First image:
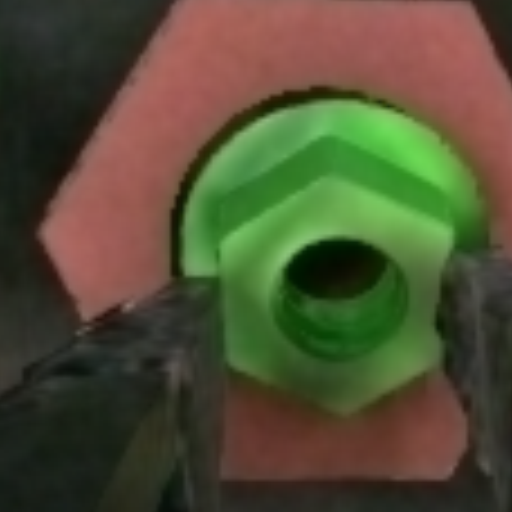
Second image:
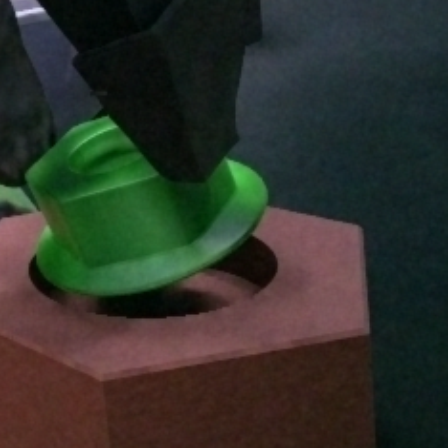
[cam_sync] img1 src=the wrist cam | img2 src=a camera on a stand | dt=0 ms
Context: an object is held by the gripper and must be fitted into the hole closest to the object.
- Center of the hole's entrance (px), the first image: [322, 242]
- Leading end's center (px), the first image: [334, 247]
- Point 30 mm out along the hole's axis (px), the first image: [370, 280]
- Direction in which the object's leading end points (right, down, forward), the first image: [-0.04, -0.33, 0.94]
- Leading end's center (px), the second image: [147, 225]
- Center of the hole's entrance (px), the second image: [147, 262]
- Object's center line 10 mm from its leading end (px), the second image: [121, 167]
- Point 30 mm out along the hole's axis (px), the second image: [126, 62]
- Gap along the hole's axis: 6 mm
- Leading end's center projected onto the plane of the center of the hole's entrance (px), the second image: [151, 262]
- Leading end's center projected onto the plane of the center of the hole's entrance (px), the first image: [326, 240]

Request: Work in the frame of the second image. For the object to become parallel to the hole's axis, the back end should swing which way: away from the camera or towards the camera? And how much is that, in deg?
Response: Away, 8°

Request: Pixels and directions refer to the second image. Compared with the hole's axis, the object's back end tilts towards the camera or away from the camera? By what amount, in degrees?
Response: Towards, 8°

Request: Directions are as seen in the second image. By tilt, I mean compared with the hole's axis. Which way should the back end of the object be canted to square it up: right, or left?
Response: It should be canted right.
